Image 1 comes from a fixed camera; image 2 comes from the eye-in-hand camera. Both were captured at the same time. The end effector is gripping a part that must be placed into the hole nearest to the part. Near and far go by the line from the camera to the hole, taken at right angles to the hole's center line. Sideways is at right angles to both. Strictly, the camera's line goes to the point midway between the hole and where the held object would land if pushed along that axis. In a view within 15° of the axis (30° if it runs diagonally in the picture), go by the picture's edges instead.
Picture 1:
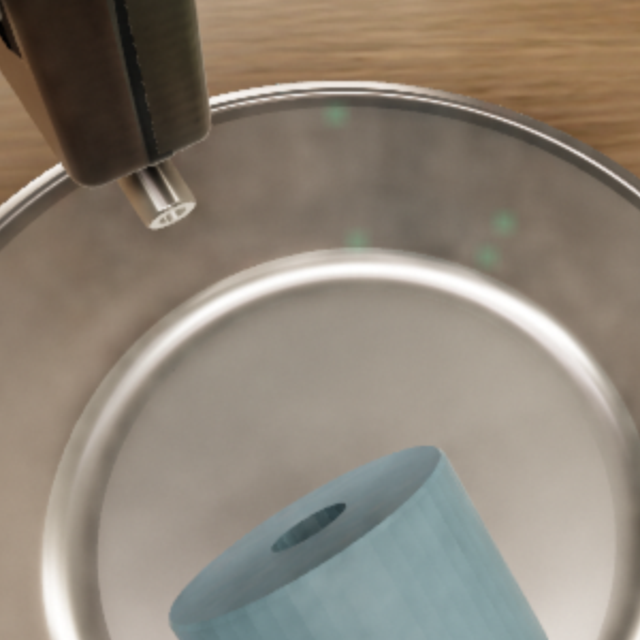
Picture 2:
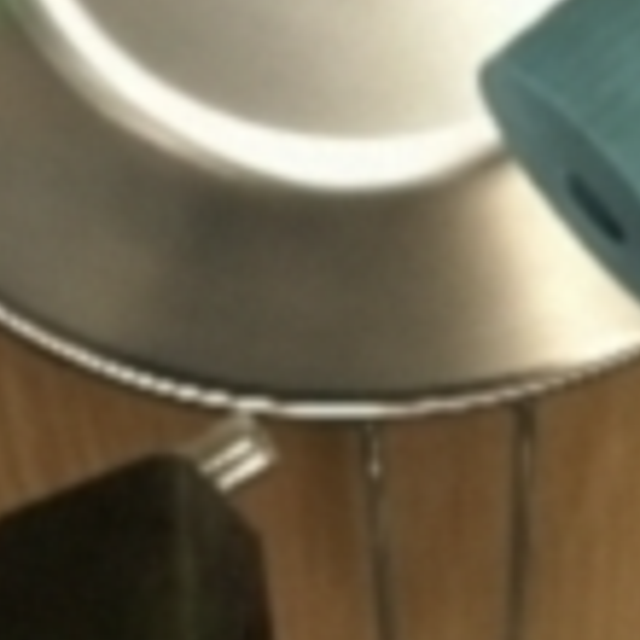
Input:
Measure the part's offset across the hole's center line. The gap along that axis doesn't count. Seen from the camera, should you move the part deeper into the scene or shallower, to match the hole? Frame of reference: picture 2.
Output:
Deeper
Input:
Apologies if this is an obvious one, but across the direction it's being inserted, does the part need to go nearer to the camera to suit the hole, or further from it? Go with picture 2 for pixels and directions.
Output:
further
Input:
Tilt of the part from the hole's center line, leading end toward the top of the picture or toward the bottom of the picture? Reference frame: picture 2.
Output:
down
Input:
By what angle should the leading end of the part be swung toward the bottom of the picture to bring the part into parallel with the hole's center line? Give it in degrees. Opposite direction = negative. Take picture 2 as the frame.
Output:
-6
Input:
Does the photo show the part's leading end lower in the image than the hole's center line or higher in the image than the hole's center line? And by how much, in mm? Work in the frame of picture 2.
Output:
higher, 2.8 mm
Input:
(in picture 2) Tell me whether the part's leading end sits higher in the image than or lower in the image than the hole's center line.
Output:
higher
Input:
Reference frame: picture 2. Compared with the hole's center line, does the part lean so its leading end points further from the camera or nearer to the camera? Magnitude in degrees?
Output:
nearer, 7 degrees
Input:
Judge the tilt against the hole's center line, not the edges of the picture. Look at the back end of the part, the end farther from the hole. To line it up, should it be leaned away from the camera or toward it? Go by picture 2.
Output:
Toward it
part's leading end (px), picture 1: (172, 215)
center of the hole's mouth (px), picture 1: (308, 526)
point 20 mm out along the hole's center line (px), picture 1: (211, 362)
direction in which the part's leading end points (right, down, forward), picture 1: [0.54, 0.84, -0.01]
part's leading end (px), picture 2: (260, 437)
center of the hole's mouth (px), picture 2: (592, 206)
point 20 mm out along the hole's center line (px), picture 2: (417, 353)
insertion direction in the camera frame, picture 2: [0.78, -0.61, 0.09]
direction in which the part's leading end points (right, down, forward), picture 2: [0.83, -0.56, -0.06]
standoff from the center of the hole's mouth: 34.9 mm
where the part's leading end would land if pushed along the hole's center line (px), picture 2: (577, 177)
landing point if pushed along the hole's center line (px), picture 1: (342, 505)
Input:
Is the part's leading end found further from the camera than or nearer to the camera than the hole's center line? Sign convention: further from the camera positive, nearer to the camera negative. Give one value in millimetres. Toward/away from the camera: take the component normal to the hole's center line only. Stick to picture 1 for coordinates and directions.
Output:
0.2
